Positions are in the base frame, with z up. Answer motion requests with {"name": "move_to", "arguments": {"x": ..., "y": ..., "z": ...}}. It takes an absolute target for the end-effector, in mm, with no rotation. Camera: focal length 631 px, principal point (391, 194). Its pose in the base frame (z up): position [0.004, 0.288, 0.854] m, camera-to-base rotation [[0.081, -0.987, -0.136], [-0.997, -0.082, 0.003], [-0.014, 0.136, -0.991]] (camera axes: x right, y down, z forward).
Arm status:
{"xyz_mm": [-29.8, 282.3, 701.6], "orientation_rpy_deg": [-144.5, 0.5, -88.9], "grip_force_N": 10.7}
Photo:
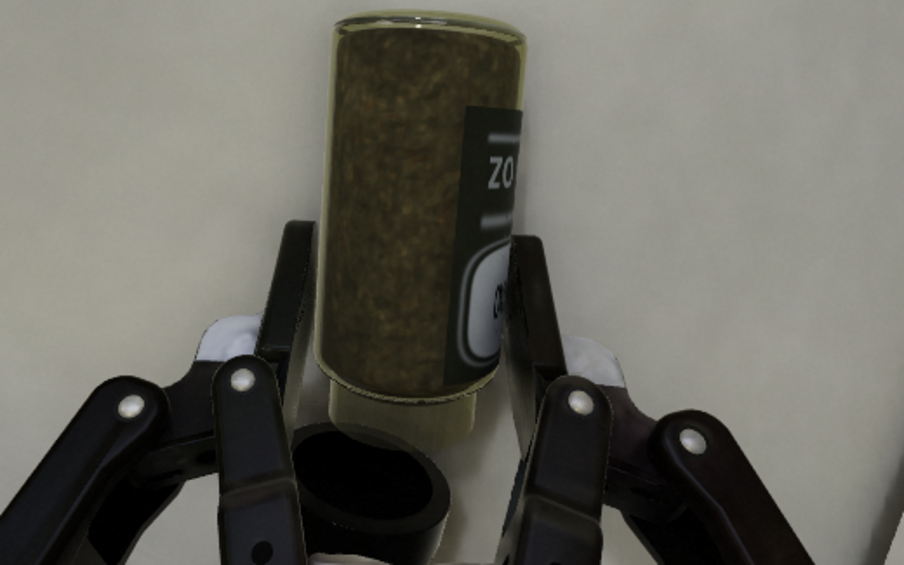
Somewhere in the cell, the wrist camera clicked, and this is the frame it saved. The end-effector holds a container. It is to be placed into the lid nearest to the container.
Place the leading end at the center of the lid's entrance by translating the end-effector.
{"name": "move_to", "arguments": {"x": -45.5, "y": 290.3, "z": 701.4}}
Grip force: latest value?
10.7 N
